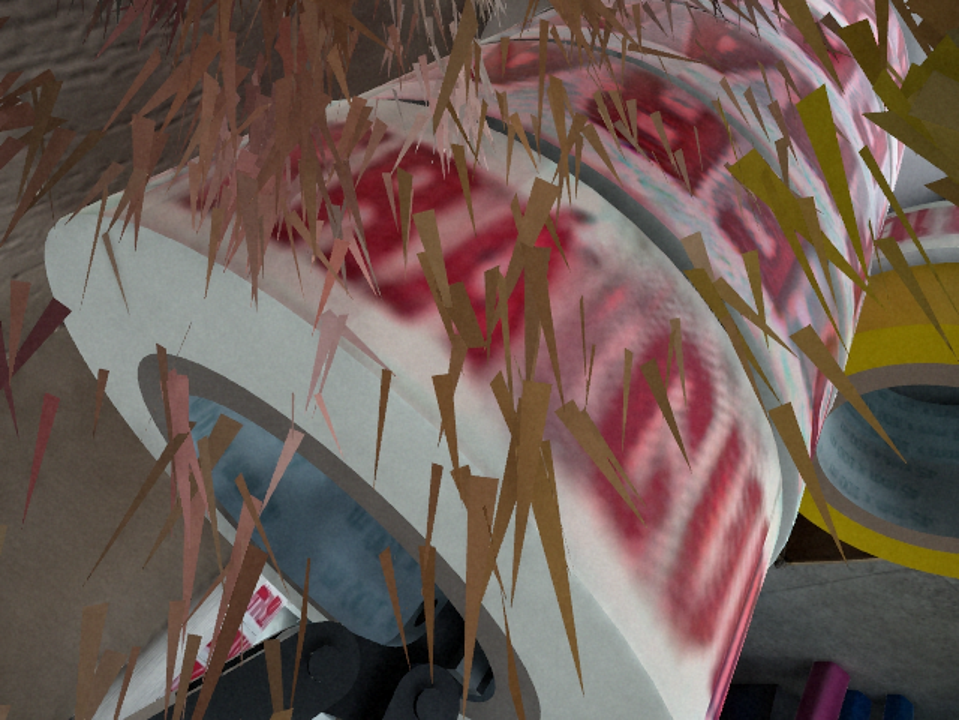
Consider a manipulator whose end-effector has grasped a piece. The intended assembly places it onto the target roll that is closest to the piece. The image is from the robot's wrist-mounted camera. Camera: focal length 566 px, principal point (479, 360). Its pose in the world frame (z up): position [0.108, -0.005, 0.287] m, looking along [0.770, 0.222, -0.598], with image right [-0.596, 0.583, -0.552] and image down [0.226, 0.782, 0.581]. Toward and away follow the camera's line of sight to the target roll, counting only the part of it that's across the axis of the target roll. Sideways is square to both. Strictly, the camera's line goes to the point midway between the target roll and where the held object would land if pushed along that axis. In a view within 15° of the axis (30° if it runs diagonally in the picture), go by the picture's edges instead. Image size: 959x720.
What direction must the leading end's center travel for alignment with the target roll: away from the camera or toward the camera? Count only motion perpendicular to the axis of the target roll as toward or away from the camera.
away
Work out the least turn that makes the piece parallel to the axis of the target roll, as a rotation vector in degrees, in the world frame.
[0, -1, 0]
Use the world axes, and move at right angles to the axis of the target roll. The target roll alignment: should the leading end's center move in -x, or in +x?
+x
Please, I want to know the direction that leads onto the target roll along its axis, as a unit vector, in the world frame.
[0.00, 0.00, -1.00]
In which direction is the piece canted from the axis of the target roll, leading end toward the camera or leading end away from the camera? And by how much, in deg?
1.0° toward
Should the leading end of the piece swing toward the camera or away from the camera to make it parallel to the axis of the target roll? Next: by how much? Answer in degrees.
1.0° away
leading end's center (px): (454, 412)
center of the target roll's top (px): (467, 408)
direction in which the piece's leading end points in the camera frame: [0.56, -0.59, 0.58]
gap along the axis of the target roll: 7.1 mm
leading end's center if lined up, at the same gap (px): (450, 427)
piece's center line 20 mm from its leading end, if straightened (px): (399, 472)
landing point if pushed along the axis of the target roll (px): (471, 393)
